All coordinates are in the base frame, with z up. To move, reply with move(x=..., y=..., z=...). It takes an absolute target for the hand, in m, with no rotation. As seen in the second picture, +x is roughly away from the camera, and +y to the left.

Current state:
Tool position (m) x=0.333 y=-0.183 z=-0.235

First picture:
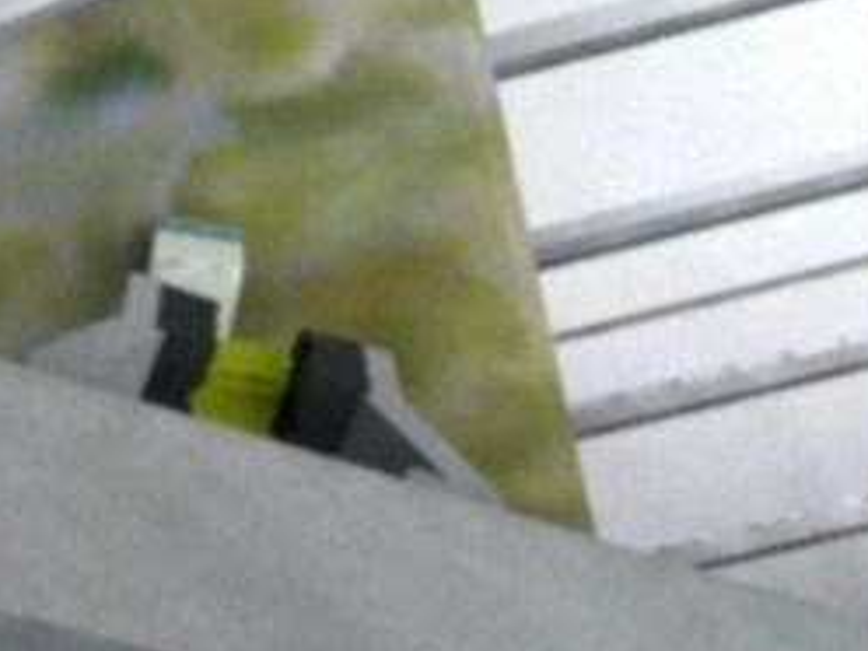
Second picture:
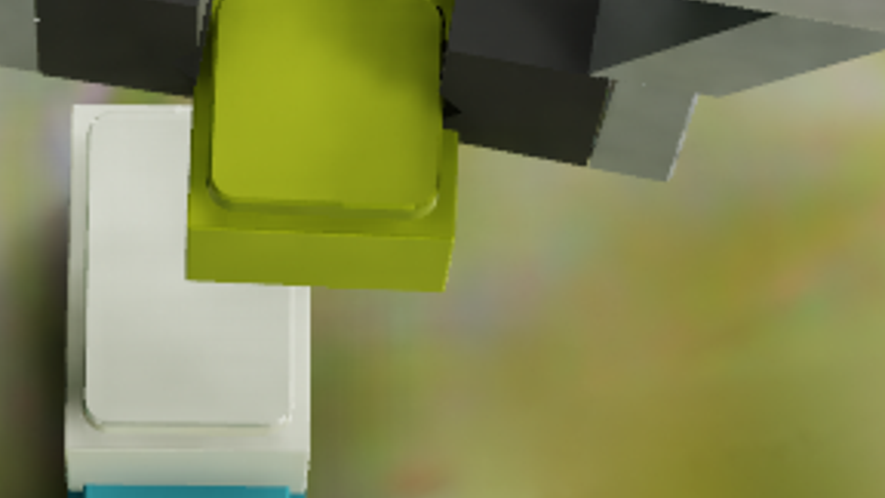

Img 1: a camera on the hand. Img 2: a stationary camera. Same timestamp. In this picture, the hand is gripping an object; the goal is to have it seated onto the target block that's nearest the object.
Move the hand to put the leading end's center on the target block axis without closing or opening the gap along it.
move(x=0.333, y=-0.175, z=-0.235)
